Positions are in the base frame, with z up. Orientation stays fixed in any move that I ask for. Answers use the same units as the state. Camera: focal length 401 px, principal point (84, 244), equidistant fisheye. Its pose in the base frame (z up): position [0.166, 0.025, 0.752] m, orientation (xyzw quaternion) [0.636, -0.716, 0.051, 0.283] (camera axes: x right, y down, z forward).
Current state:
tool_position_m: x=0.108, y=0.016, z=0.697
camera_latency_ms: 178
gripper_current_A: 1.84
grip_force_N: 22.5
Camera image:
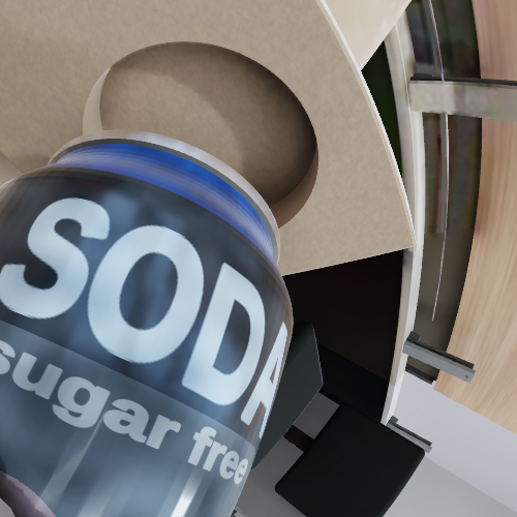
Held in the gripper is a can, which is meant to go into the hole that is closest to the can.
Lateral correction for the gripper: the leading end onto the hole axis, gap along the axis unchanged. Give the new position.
x=0.111, y=0.015, z=0.701
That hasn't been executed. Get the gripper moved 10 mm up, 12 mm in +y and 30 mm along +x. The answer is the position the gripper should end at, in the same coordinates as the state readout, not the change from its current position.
x=0.138, y=0.028, z=0.707
